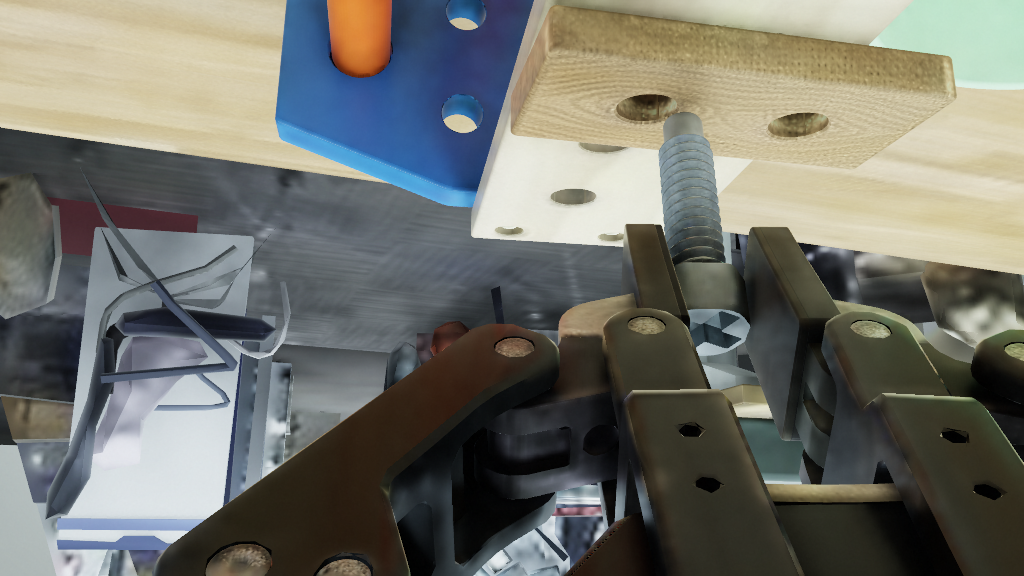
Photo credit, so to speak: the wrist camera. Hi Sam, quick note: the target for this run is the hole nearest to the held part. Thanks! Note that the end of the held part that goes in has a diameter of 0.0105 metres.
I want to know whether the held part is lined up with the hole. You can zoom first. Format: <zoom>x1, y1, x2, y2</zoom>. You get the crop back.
<zoom>550, 30, 840, 320</zoom>
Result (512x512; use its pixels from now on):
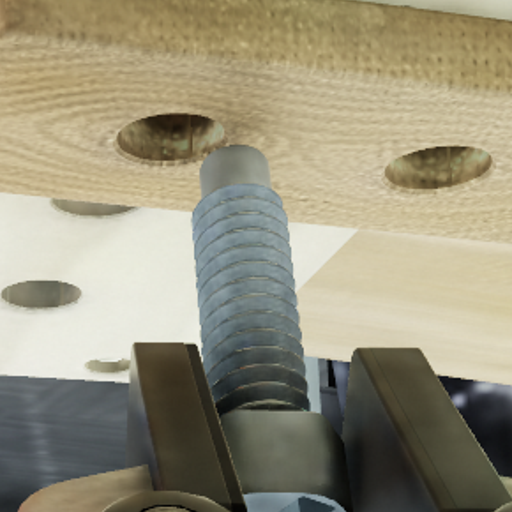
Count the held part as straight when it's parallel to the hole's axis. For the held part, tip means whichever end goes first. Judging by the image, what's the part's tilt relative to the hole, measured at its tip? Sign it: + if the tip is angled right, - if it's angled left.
-2.1°
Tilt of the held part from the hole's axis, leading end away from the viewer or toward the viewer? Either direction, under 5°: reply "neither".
Away
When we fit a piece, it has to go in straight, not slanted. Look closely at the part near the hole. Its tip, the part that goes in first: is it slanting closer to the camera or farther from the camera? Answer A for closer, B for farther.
B
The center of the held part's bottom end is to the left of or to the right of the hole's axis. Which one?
Right
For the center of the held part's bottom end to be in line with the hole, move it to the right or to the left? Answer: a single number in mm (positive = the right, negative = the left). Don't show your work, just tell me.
-7.5
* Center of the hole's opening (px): (170, 140)
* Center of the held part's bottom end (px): (233, 166)
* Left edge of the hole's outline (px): (116, 144)
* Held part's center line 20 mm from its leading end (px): (246, 294)
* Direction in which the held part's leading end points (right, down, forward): [0.03, -0.83, 0.55]
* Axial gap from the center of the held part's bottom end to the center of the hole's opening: 4.4 mm
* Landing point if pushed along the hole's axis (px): (232, 133)
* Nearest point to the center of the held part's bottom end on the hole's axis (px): (171, 172)
